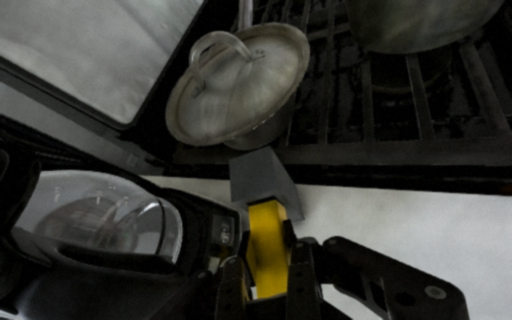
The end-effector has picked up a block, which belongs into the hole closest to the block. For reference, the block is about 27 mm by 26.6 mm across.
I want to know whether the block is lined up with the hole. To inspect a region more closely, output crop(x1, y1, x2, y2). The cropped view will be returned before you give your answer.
crop(200, 170, 350, 320)
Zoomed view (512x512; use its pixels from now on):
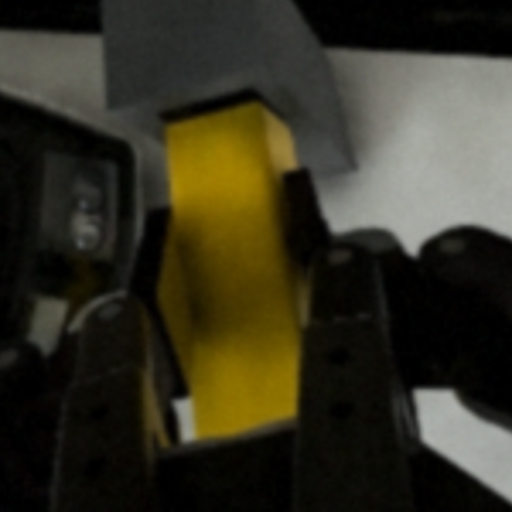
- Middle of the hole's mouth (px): x=221, y=116
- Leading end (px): x=229, y=126
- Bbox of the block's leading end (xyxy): [163, 98, 290, 151]
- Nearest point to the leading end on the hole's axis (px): x=223, y=125
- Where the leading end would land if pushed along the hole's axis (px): x=227, y=118

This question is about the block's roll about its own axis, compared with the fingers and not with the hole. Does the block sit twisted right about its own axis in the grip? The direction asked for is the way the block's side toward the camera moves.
No

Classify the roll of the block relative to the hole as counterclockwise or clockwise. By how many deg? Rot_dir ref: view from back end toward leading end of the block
0°

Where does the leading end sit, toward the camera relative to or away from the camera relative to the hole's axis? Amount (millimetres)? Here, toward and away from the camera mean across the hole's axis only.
Unclear from this view: probably between 3 mm toward and 8 mm away. A closer look or another angle would help.

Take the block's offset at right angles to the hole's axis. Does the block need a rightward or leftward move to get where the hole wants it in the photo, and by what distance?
Leftward, 2 mm

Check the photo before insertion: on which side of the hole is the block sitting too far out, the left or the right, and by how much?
The right, 2 mm

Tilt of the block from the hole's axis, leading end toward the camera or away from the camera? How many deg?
0°
